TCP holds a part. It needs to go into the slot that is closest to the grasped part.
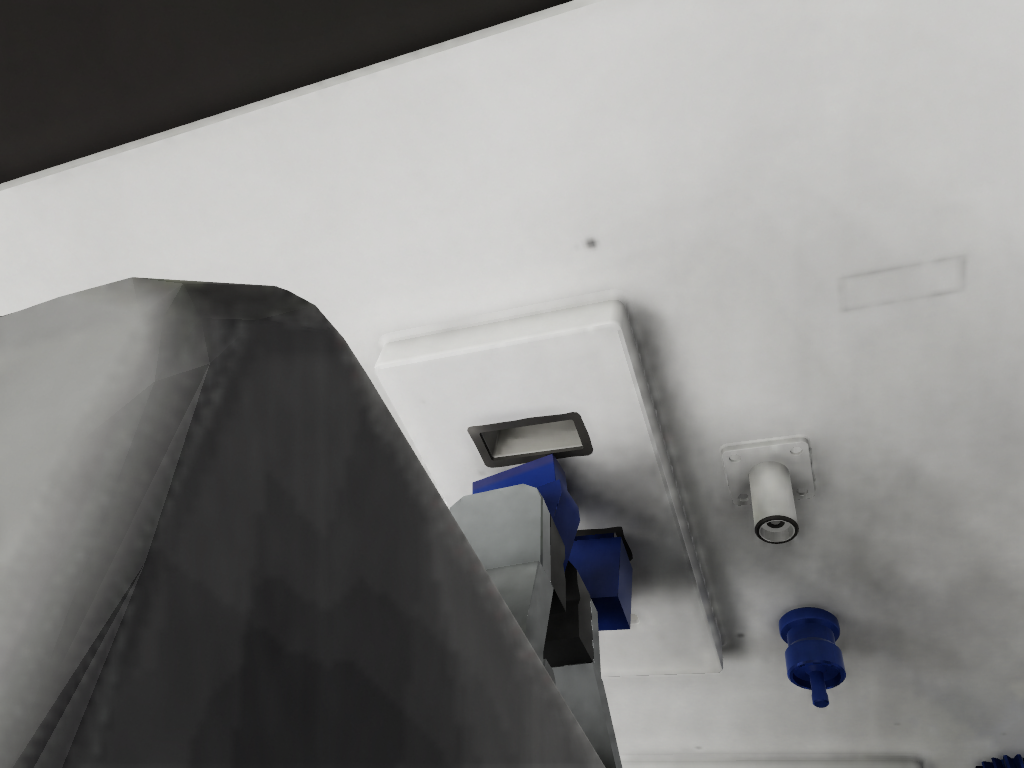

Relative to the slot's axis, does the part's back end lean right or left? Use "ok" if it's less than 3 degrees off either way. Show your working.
Leading end at (518, 477)
10 mm back along its center line: (520, 514)
If it were straight, that would be at (511, 514)
The difference has a component of 9.2 px right
At about 4.97 px/mm, that's 9.2 / 4.97 = 1.9 mm
Its back end leans asin(1.9 / 10) = 11° that way, so its leading end points left
So: right

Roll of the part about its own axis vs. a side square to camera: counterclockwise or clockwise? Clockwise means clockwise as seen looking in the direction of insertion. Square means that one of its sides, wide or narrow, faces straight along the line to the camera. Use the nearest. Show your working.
Across its leading end, its midline runs from (479, 491) to (559, 463)
Square to the camera, that would run from (474, 480) to (562, 475)
So it's rolled about 23° counterclockwise
So: counterclockwise

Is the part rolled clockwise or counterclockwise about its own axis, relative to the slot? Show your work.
Across its leading end, its midline runs from (479, 491) to (559, 463)
Matched to the slot, that would run from (477, 488) to (561, 466)
So it's rolled about 7° counterclockwise
So: counterclockwise

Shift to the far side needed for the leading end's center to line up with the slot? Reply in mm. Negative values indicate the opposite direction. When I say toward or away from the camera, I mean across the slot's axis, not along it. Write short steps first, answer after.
Leading end at (518, 477), slot at (531, 440)
Gap along the axis ≈ 3.0 mm
Pushed straight in, it lands at (520, 467)
Its miss has a component of 28.1 px to the far side
Scale that way ≈ 3.32 px/mm
Offset = 28.1 / 3.32 = 8.5 mm
So: -8.5

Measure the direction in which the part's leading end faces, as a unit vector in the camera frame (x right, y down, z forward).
[-0.04, -0.65, 0.76]

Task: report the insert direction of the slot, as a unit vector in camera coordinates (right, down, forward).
[0.15, -0.64, 0.75]

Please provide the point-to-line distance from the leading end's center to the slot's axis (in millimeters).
8.5
